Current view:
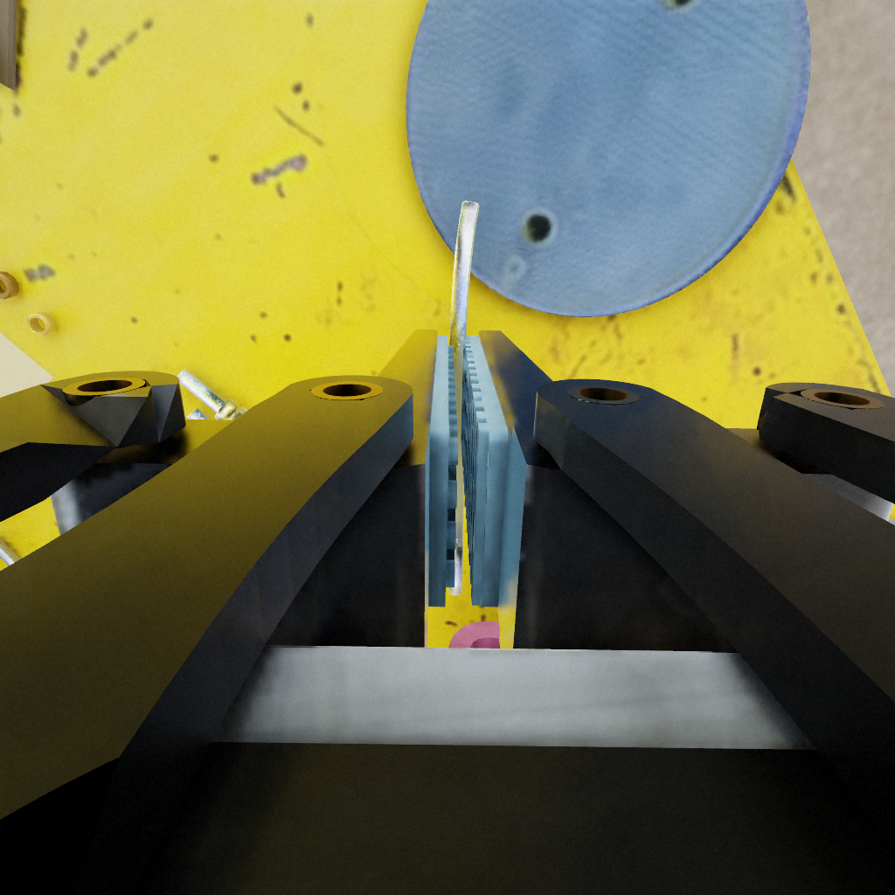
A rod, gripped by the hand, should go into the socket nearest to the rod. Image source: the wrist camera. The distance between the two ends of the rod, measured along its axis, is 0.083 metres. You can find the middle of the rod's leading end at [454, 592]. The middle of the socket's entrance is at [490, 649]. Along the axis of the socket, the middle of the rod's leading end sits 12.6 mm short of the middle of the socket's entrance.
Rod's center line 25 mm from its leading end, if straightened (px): [459, 497]
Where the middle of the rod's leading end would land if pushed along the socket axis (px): [452, 634]

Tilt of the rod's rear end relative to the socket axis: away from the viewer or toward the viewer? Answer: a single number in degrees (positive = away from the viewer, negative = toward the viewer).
9.8

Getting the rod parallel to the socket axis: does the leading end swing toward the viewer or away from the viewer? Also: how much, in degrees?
Away, 9.8°

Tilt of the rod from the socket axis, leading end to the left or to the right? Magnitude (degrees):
Right, 1.0°
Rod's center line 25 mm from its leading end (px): [458, 488]
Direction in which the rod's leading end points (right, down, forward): [-0.03, 0.97, 0.26]

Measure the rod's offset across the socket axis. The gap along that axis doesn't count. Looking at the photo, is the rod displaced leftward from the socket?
Yes

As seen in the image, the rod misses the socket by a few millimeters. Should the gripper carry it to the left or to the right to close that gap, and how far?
To the right, 9.0 mm
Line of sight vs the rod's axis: 60.7°

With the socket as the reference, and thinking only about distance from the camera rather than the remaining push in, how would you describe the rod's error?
Further from the camera than the target
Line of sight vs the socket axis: 45.9°
